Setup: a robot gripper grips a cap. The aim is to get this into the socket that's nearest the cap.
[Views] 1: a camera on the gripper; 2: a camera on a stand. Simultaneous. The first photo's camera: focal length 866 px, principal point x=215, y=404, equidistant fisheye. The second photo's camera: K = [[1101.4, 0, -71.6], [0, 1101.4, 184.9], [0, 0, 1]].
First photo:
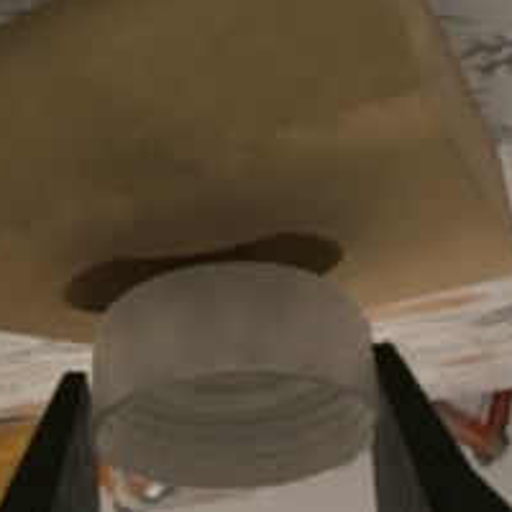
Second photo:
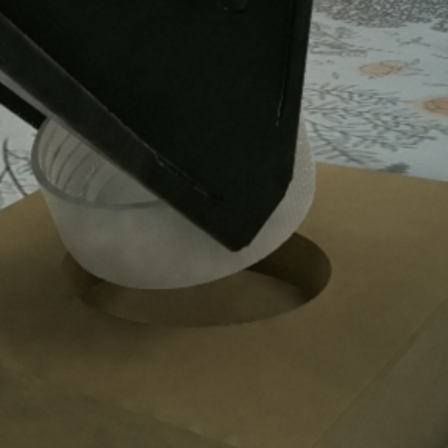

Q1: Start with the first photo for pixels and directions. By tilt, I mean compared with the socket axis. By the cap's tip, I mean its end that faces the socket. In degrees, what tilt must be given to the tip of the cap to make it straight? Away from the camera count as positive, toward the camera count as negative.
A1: -20°

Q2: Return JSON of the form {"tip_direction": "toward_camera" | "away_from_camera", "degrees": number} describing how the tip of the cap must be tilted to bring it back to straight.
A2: {"tip_direction": "toward_camera", "degrees": 20}

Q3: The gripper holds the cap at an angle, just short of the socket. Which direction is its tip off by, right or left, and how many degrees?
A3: Right, 5 degrees

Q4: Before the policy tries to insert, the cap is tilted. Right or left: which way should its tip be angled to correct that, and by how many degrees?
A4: Left, 5 degrees

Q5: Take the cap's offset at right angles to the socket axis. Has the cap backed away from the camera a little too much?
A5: Yes

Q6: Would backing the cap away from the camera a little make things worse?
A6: Yes

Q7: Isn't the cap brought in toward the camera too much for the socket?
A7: No

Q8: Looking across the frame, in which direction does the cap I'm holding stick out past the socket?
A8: To the right.

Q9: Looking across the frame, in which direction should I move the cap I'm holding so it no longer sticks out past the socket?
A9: To the left.

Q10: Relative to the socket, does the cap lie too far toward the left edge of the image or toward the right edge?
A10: It lies too far toward the right edge.
